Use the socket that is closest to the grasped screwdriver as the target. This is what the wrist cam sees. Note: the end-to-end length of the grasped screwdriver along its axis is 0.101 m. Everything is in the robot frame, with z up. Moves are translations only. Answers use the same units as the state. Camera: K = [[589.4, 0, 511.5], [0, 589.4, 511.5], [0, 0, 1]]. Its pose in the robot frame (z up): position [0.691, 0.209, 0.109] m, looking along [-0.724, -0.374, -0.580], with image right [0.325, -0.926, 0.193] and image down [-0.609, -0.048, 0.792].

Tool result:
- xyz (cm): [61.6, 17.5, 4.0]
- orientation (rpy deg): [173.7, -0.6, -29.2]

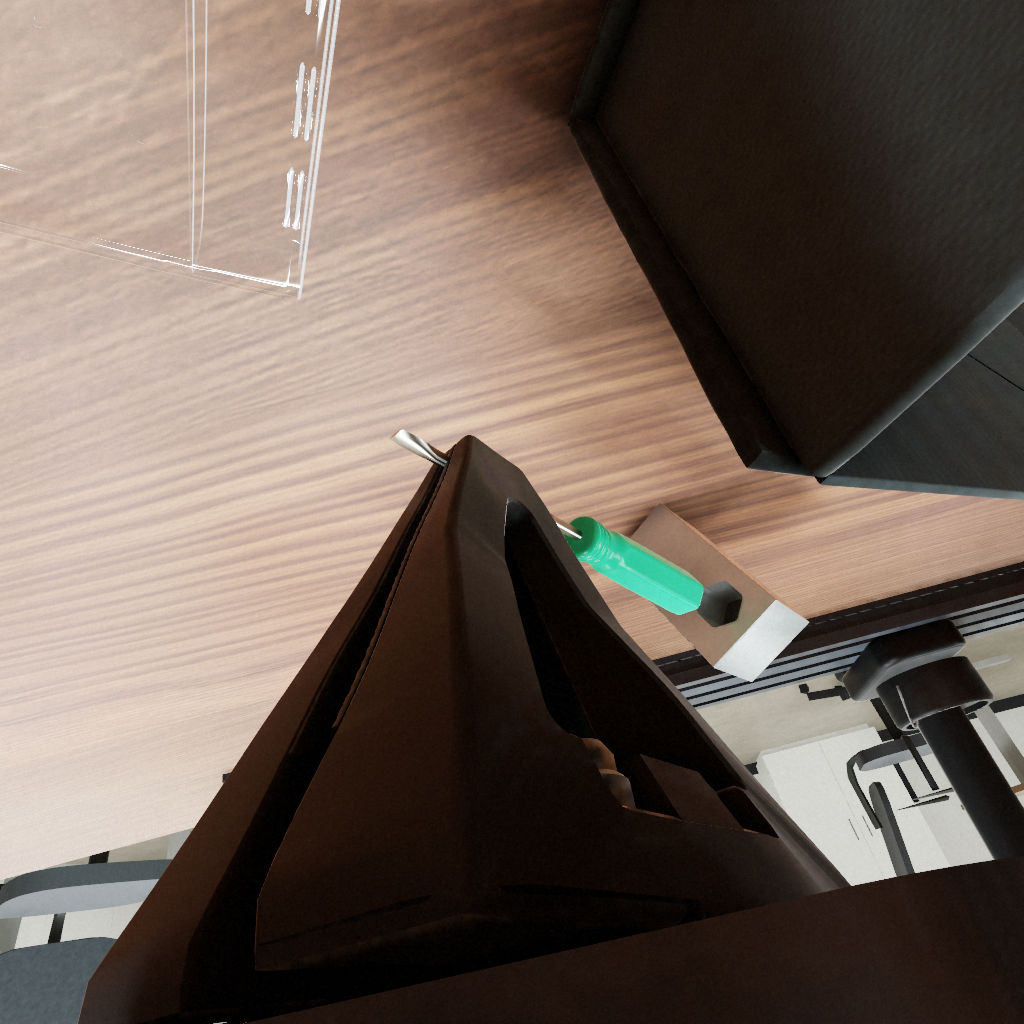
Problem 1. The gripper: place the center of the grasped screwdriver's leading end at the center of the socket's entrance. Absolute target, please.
[60.6, 15.6, 3.7]
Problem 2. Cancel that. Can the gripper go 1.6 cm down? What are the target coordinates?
[61.6, 17.5, 2.4]
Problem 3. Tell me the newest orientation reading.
[173.7, -0.6, -29.2]
